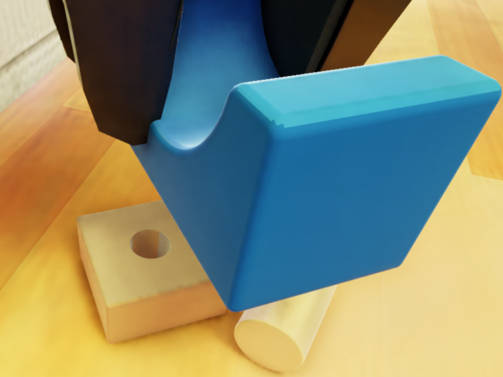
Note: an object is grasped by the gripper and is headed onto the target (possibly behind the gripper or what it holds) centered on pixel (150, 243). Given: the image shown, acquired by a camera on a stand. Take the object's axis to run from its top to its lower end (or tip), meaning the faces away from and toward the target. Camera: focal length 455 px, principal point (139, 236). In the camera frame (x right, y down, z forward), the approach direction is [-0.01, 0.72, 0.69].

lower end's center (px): (225, 175)
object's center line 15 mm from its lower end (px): (238, 101)
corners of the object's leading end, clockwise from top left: (107, 112), (223, 94), (401, 271), (229, 319)
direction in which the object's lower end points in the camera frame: [-0.02, 0.73, 0.69]
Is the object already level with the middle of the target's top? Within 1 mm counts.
no
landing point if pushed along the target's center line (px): (210, 261)
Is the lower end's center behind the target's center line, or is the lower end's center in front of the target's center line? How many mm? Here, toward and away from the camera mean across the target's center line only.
3.7 mm in front
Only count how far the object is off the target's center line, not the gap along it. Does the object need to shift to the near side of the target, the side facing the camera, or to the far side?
far
